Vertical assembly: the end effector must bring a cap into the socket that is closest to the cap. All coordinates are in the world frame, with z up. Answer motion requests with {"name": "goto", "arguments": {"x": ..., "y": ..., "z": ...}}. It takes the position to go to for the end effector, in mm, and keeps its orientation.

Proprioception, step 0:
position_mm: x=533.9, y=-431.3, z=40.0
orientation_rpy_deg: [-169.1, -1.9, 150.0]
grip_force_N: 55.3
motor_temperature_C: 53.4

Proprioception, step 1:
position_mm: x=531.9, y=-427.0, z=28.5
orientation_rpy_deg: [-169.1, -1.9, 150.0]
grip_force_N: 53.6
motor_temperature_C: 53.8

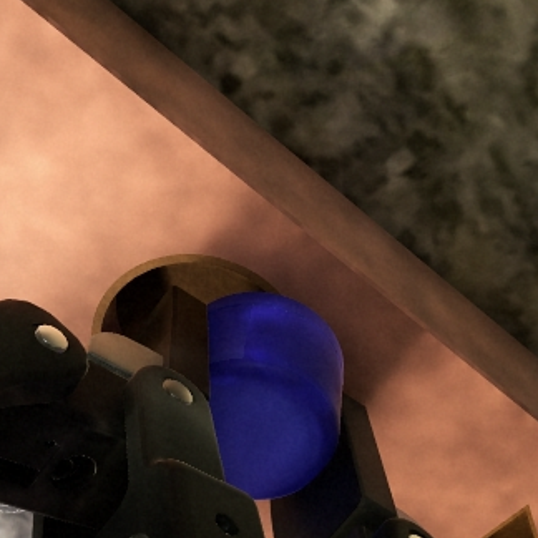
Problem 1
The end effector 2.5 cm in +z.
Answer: {"name": "goto", "arguments": {"x": 531.9, "y": -427.0, "z": 53.5}}
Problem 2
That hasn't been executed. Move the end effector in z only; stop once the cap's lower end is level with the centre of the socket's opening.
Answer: {"name": "goto", "arguments": {"x": 531.9, "y": -427.0, "z": 27.9}}
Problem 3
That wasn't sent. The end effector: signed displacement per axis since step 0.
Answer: x=-2.0, y=4.3, z=-11.5
